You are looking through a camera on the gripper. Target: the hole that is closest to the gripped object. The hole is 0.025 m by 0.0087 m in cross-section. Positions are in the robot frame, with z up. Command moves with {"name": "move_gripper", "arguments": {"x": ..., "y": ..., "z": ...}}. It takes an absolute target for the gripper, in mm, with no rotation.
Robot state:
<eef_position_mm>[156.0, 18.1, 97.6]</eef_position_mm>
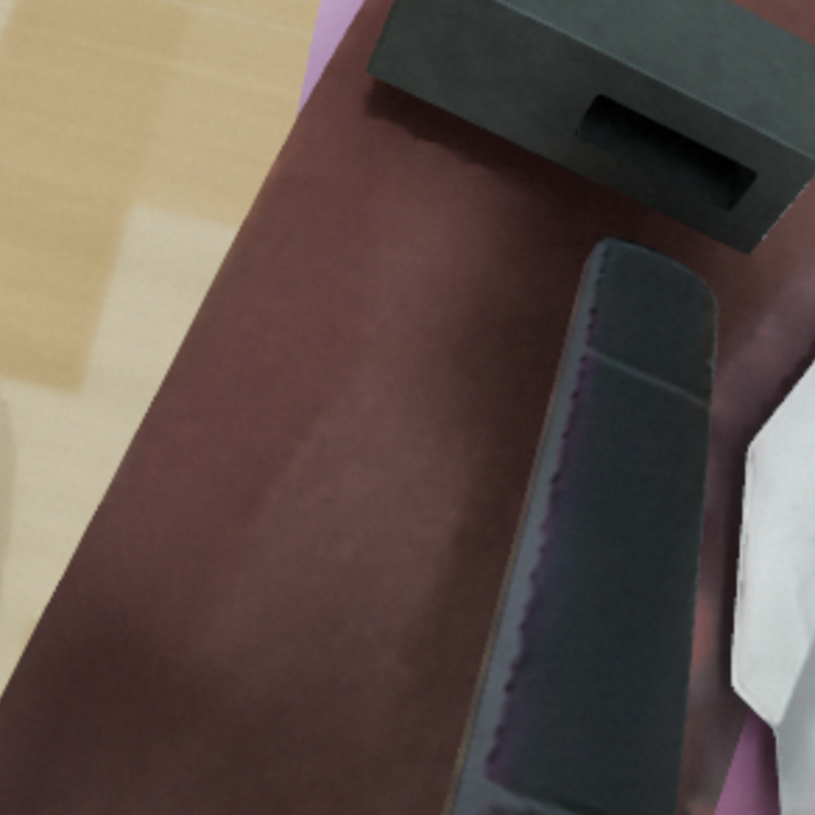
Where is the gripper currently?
[156.0, 18.1, 97.6]
